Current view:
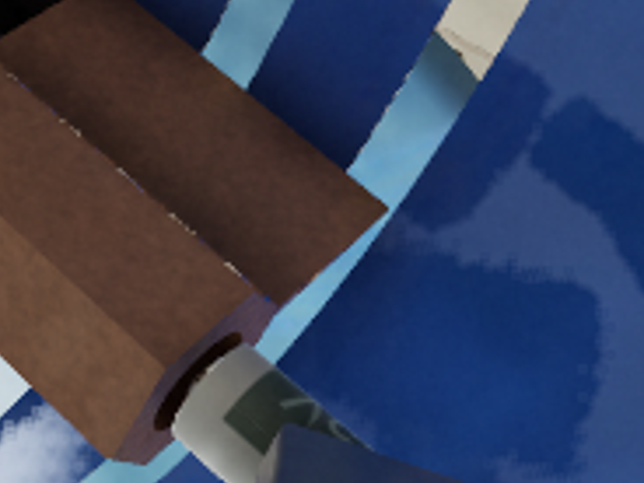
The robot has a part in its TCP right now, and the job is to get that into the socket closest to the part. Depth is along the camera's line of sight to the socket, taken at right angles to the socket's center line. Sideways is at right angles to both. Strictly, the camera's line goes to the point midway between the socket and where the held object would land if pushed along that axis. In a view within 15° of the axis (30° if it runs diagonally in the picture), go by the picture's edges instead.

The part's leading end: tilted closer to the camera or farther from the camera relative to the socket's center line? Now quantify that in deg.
1 degree closer
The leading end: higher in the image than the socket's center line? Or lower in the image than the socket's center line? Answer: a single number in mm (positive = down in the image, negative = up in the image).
-0.2
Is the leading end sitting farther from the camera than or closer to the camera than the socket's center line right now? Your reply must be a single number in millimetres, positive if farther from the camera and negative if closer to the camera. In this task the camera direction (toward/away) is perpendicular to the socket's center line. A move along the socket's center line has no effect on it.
-7.4
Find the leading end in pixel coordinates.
(200, 379)
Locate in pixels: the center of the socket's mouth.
(198, 381)
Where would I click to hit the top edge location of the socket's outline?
(241, 333)
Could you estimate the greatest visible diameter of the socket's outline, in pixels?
129
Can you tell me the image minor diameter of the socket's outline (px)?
32
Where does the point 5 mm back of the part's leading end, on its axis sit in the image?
(242, 416)
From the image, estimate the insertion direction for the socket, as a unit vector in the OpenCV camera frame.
[-0.73, -0.60, 0.33]
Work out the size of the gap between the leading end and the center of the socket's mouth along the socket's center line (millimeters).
1.9
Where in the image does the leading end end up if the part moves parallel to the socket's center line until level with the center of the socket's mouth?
(184, 365)
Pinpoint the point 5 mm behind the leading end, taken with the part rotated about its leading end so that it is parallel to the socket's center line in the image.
(241, 417)
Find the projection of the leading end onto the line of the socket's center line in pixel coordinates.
(213, 395)
